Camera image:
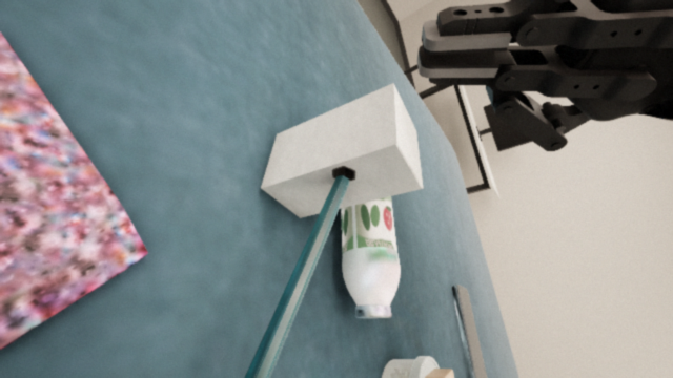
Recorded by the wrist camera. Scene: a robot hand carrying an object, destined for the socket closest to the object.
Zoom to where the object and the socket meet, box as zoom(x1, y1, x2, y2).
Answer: zoom(290, 140, 400, 250)
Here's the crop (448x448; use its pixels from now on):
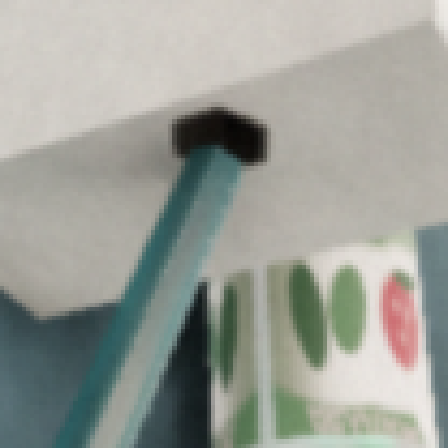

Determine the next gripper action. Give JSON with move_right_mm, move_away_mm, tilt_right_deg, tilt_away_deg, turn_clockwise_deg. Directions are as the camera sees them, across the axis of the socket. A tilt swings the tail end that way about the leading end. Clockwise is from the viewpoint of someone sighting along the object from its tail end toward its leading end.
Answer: {"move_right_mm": 0.2, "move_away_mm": -2.5, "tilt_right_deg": 14, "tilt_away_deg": 5, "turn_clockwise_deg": 0}
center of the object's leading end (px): (216, 164)
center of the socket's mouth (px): (220, 141)
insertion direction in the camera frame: [0.09, -0.81, 0.58]
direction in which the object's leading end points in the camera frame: [0.31, -0.71, 0.63]
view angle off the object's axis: 49.1°
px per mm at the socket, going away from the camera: 5.2
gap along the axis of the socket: 2 mm
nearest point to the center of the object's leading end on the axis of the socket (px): (219, 151)
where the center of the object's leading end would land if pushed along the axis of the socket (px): (217, 153)
